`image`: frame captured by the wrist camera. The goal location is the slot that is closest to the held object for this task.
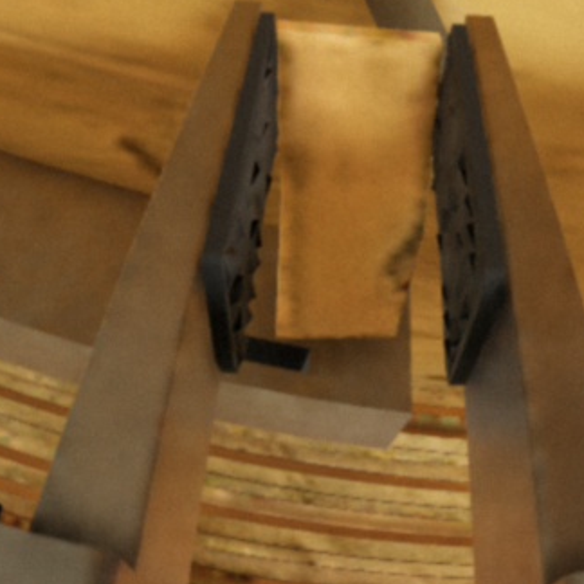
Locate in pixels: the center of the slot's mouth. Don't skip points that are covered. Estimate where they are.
[245, 347]
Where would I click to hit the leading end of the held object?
[335, 334]
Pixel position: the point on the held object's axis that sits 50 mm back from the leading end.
[353, 162]
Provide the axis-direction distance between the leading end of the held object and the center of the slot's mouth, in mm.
12.4 mm
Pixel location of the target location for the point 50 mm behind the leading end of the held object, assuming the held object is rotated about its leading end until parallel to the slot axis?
[412, 166]
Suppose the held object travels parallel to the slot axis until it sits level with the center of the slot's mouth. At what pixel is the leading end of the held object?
[322, 363]
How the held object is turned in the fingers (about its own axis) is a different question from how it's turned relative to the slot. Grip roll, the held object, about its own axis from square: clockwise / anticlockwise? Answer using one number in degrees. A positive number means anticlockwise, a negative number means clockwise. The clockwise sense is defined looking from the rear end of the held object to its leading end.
7
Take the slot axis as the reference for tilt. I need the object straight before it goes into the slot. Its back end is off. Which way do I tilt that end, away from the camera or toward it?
Away from the camera.
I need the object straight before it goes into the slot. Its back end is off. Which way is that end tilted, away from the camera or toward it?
Toward the camera.
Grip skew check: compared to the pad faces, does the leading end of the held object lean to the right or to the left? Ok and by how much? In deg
left, 1°
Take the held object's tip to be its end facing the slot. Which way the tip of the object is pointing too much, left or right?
It points too much to the right.
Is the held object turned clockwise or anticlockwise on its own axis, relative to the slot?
anticlockwise
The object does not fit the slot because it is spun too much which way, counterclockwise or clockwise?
counterclockwise
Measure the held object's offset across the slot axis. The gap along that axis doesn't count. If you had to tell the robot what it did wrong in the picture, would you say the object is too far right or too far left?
I'd say it's too far right.
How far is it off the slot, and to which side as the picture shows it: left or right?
16.8 mm to the right
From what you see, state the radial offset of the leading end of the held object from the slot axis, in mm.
17.2 mm
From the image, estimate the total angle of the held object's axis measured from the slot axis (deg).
11°
